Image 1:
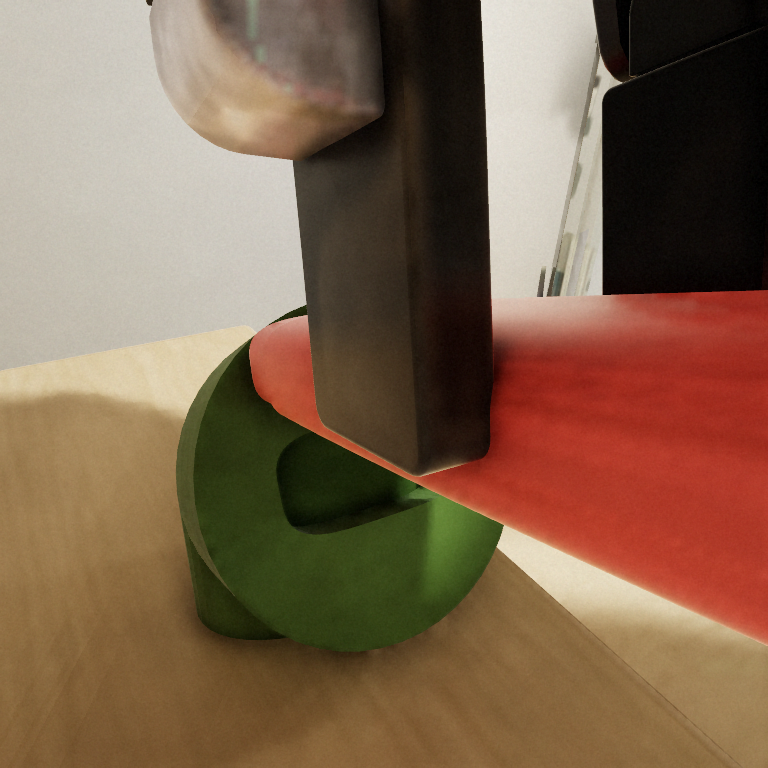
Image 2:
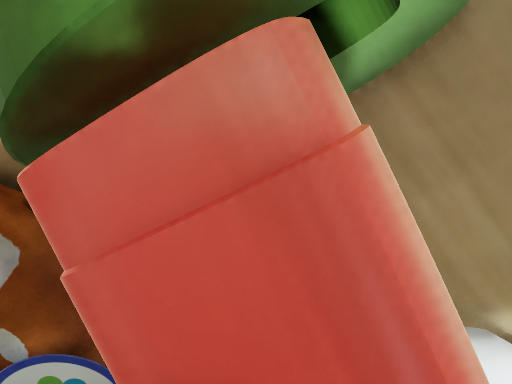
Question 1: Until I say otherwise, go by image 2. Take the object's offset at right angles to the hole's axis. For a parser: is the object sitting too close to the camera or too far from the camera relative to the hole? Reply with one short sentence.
It is too close to the camera.

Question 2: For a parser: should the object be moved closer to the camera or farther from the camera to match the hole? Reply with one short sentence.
It should be moved farther from the camera.

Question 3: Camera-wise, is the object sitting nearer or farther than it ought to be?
nearer

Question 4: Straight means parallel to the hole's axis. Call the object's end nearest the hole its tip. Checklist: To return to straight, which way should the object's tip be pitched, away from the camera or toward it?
The tip should be pitched 12° away from the camera.

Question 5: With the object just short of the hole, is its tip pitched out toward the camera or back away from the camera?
Out toward the camera

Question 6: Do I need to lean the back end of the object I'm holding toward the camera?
Yes.

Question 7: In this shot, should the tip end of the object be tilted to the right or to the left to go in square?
It should be tilted to the right.

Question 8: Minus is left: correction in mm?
14.7 mm

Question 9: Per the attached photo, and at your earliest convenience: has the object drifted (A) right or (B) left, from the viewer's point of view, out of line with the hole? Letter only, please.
B

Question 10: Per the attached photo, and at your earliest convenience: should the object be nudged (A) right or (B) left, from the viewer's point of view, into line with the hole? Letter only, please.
A
